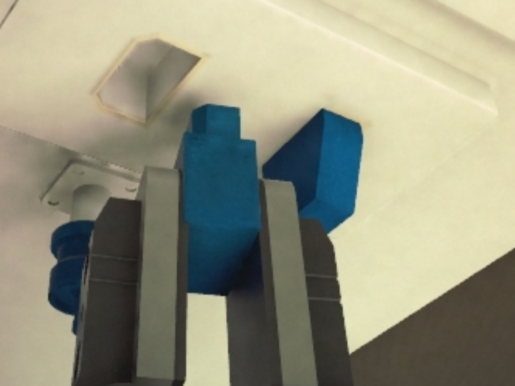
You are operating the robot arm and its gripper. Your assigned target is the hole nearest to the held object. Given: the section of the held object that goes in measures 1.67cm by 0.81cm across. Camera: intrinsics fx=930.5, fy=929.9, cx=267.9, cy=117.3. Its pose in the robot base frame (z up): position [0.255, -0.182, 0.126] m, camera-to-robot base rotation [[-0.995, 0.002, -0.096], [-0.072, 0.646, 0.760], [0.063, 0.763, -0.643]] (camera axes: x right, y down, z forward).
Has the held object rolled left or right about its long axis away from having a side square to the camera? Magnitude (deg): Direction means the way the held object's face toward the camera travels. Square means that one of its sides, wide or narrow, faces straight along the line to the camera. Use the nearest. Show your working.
Across its leading end, its midline runs from (185, 132) to (229, 137)
Square to the camera, that would run from (184, 135) to (229, 134)
So it's rolled about 13° right
Final answer: right, 13 deg
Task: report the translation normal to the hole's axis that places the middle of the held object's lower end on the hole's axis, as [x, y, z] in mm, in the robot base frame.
[10.9, -6.9, 0.0]
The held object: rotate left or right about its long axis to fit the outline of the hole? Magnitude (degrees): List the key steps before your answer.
Across its leading end, its midline runs from (185, 132) to (229, 137)
Matched to the hole, that would run from (187, 127) to (226, 142)
So it's rolled about 19° left
Final answer: right, 19 deg
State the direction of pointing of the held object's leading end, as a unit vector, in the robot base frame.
[-0.01, 0.00, -1.00]
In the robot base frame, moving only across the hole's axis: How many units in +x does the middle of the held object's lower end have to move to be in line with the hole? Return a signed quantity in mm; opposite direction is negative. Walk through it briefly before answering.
Move right ≈ -11.0 mm, along [-1.00, 0.00, 0.00]
Move away from the camera ≈ -6.9 mm, along [0.00, 1.00, 0.00]
x: -11.0 × -1.0 + -6.9 × 0.0 = 11.0 mm
Final answer: +11.0
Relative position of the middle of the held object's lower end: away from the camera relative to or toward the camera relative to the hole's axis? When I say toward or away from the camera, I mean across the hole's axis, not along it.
away
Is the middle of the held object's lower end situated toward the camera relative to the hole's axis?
no
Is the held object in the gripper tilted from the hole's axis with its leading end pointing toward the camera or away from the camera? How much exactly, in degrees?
0 deg
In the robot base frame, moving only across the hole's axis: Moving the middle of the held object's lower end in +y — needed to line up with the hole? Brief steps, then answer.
Move right ≈ -11.0 mm, along [-1.00, 0.00, 0.00]
Move away from the camera ≈ -6.9 mm, along [0.00, 1.00, 0.00]
y: -11.0 × 0.0 + -6.9 × 1.0 = -6.9 mm
Final answer: no
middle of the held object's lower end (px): (207, 135)
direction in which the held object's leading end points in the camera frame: [-0.05, -0.76, 0.65]
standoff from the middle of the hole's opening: 6.5 mm
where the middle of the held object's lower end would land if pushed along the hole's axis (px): (206, 107)
